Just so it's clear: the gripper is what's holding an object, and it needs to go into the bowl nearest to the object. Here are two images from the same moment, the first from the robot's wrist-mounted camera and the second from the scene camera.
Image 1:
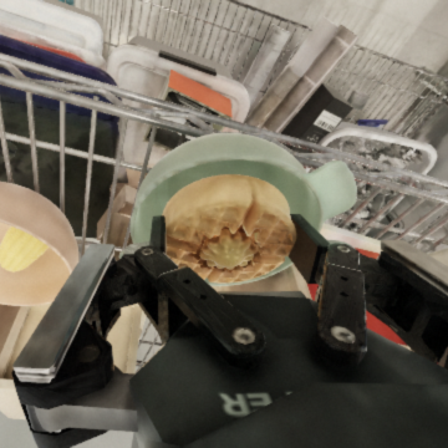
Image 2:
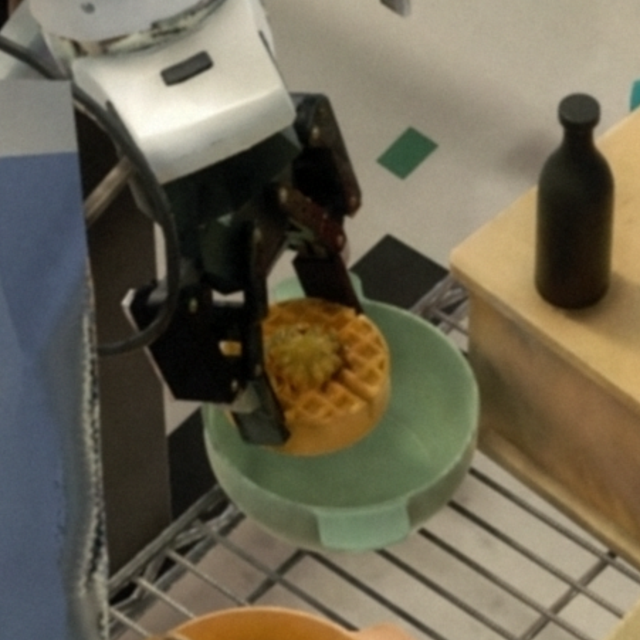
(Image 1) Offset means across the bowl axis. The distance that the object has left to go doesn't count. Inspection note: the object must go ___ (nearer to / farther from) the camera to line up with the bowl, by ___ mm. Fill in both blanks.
Farther from, 16 mm
